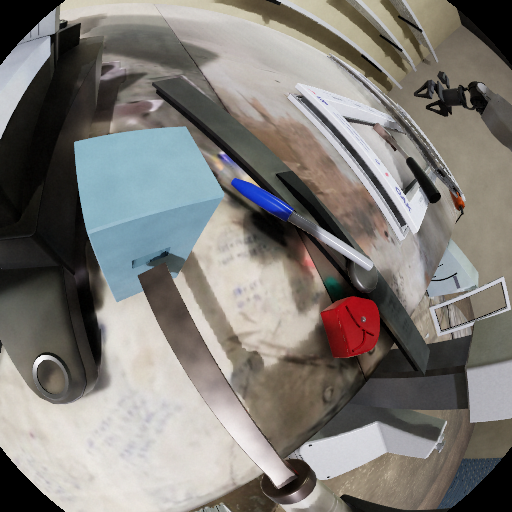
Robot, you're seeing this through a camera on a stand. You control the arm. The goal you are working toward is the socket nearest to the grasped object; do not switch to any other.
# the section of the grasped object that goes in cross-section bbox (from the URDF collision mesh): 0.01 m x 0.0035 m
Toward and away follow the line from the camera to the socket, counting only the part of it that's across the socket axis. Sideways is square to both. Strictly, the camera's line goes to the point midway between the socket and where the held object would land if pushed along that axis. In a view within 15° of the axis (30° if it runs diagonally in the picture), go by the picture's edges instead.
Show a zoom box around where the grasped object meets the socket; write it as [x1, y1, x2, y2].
[50, 210, 210, 370]
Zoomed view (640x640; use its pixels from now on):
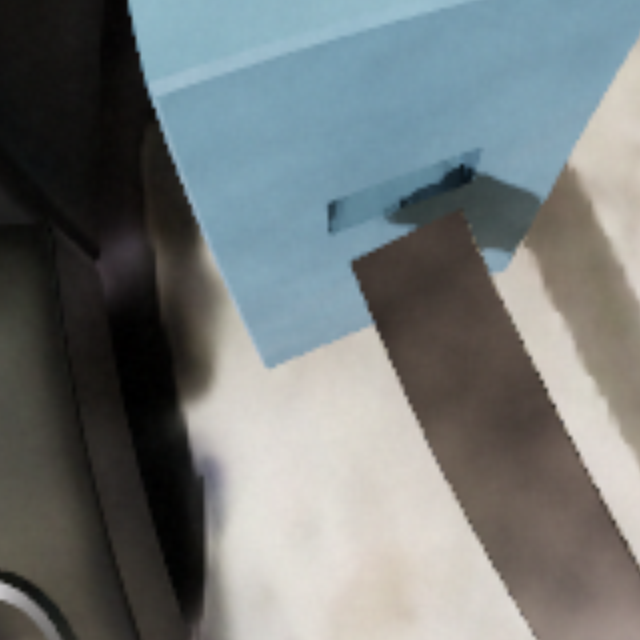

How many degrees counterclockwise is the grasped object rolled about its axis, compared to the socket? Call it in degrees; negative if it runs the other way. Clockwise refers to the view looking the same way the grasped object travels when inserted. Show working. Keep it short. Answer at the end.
Across its leading end, its midline runs from (350, 262) to (461, 209)
Matched to the socket, that would run from (347, 257) to (461, 214)
So it's rolled about 16° counterclockwise
Final answer: 16

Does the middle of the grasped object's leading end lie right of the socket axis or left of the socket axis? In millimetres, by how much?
left, 1.3 mm

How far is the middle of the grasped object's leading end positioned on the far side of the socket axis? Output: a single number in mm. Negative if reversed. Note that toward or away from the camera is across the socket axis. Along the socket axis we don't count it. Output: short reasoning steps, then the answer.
Leading end at (405, 235), socket at (404, 191)
Gap along the axis ≈ 5.3 mm
Pushed straight in, it lands at (380, 176)
Its miss has a component of 23.7 px closer to the camera
Scale that way ≈ 4.13 px/mm
Offset = 23.7 / 4.13 = 5.7 mm
Final answer: -5.7
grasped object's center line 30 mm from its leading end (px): (581, 587)
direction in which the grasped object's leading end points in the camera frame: [-0.48, -0.87, 0.13]
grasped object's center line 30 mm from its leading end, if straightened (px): (584, 586)
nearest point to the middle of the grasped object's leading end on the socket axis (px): (427, 246)
